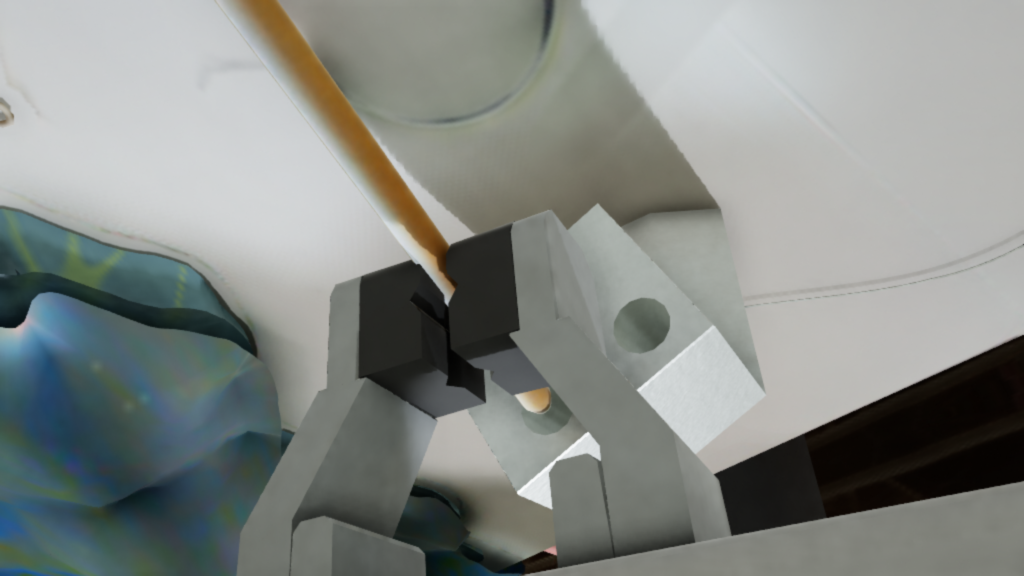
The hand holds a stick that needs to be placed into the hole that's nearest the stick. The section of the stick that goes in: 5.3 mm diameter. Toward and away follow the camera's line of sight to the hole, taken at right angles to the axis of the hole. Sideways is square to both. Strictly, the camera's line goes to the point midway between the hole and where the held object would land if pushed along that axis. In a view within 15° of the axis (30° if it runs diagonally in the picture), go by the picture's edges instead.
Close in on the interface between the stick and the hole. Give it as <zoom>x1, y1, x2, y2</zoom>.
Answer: <zoom>490, 340, 610, 460</zoom>
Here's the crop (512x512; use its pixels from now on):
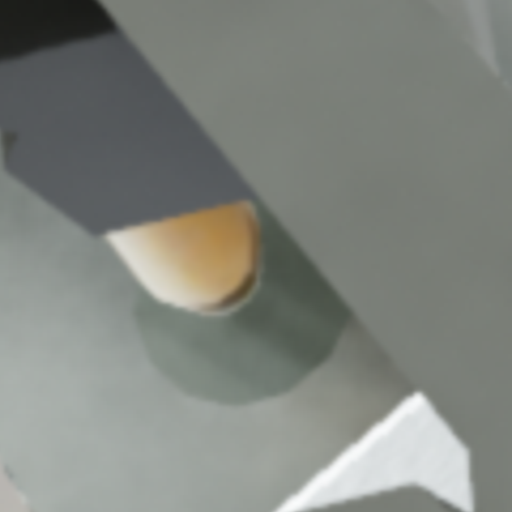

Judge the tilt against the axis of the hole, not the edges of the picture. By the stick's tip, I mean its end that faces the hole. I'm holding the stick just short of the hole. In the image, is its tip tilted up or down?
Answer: Down

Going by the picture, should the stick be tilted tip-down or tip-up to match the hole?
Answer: tip-up

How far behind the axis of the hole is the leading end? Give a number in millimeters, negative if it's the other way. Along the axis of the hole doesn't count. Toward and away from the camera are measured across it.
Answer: 0
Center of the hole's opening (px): [245, 282]
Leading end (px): [223, 280]
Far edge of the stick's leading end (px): [185, 258]
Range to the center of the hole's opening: 13.6 cm
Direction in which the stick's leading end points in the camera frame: [0.42, 0.64, 0.64]
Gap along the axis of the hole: 2 mm
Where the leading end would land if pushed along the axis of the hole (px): [244, 295]
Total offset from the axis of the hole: 1 mm
